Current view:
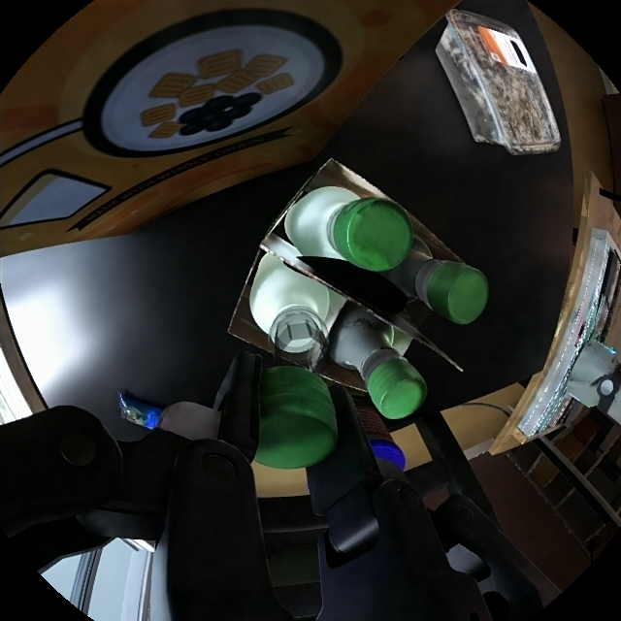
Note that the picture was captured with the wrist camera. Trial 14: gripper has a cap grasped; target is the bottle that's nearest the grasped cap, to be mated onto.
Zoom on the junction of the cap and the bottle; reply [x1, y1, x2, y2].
[180, 290, 370, 480]
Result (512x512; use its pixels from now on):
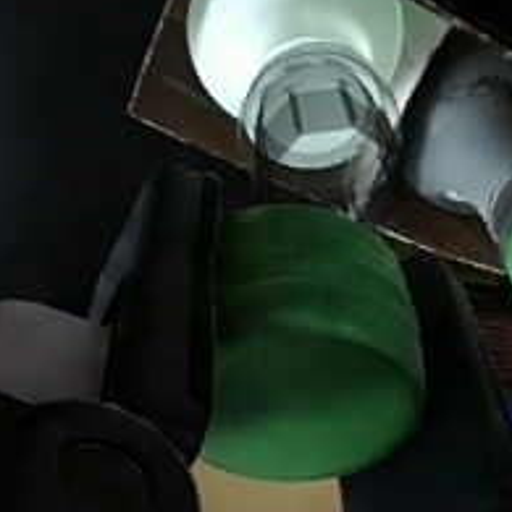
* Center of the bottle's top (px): (333,187)
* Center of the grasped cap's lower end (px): (286,291)
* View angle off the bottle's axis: 32 deg
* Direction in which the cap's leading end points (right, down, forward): [-0.11, -0.41, 0.90]
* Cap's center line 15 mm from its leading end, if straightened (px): (298,390)
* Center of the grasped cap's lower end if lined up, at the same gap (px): (357,283)
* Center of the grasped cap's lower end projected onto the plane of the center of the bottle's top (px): (275,192)
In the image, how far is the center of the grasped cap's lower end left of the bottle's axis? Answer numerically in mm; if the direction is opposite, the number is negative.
7.8
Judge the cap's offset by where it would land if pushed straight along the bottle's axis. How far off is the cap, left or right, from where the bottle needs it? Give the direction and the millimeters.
7.8 mm left
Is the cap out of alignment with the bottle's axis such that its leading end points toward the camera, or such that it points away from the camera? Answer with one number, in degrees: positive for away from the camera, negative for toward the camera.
-4
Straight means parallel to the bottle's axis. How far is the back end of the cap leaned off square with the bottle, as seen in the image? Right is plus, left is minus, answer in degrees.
-3°
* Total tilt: 5 deg
